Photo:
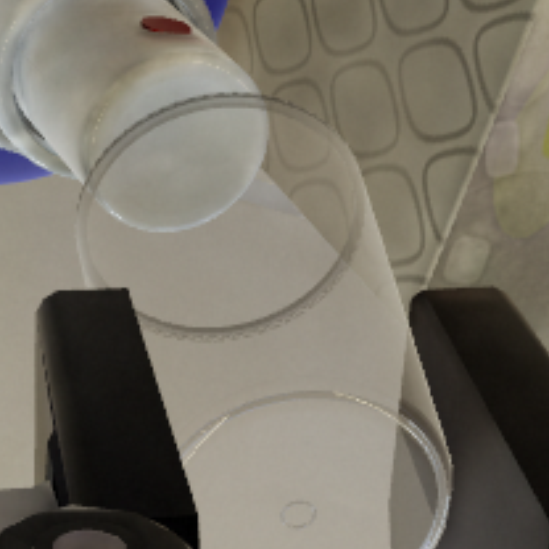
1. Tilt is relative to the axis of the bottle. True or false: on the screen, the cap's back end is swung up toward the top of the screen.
False
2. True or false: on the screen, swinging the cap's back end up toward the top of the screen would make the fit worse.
False
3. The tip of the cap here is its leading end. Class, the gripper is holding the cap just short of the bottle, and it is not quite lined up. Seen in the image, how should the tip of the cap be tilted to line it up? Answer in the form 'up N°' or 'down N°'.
down 9°
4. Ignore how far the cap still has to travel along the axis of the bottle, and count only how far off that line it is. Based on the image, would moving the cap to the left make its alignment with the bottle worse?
No
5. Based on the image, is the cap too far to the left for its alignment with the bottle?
No
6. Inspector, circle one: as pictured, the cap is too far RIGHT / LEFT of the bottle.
Right
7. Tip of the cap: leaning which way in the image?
Right
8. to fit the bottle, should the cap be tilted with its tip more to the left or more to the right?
left
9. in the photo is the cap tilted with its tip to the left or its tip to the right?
right
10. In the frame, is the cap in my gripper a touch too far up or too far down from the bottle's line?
down
